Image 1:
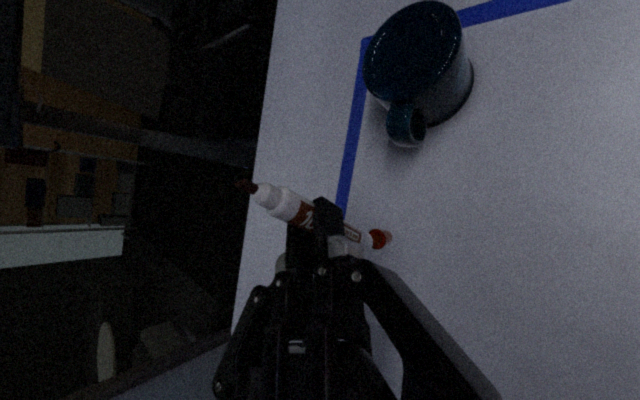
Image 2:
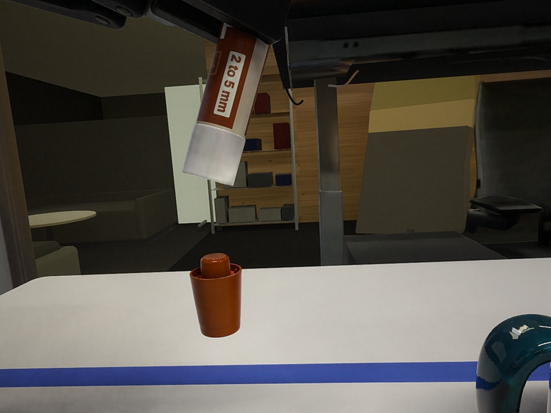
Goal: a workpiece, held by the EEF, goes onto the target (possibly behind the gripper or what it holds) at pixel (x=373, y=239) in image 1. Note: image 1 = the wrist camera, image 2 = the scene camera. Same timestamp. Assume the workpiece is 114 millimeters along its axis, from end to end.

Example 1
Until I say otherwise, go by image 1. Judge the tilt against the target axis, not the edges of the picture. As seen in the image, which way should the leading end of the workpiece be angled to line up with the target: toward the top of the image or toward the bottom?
top
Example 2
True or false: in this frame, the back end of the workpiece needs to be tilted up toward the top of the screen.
False
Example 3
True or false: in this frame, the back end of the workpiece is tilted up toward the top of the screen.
True
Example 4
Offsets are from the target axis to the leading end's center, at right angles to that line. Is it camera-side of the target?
Yes.
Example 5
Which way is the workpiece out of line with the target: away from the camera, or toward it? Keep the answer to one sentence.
It is out of line toward the camera.
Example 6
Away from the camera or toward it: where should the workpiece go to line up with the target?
Away from it
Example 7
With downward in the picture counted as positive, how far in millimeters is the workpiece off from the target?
+1.0 mm
